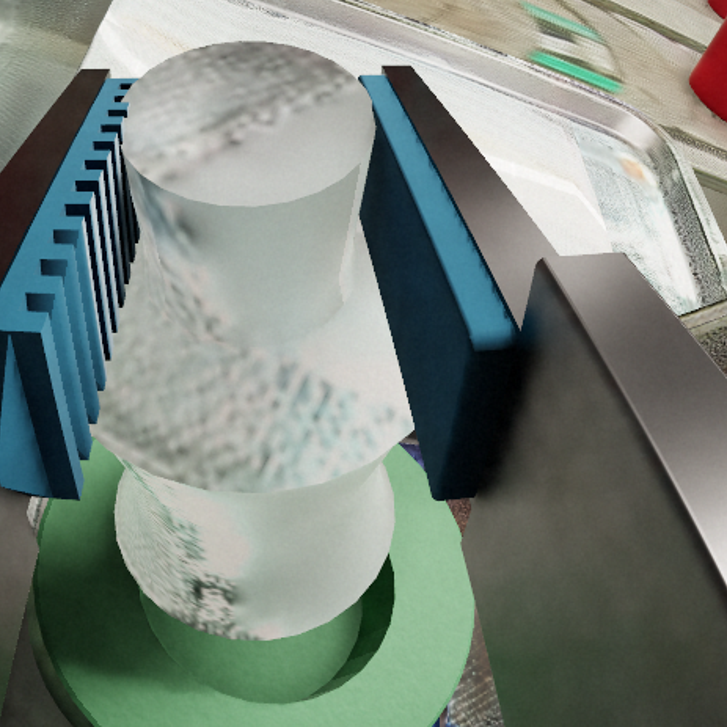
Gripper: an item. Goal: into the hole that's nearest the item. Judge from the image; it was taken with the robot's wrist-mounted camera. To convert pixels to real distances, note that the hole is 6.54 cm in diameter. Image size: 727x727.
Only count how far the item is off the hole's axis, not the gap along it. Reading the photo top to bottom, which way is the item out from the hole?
Toward the top
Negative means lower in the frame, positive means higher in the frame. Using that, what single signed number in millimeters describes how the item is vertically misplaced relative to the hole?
+9.5 mm
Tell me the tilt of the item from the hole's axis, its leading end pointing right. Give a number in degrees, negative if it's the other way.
18
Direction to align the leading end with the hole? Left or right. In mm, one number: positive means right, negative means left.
11.7
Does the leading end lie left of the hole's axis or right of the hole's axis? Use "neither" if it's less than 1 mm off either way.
Left
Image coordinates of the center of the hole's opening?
(272, 576)
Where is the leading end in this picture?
(254, 507)
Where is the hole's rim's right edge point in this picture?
(394, 579)
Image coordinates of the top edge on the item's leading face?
(253, 389)
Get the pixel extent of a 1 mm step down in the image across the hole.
3.8
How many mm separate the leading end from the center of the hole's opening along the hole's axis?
23.1 mm
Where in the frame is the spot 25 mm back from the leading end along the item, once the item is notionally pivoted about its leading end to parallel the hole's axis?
(293, 464)
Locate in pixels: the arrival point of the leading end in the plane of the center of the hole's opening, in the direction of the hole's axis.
(226, 537)
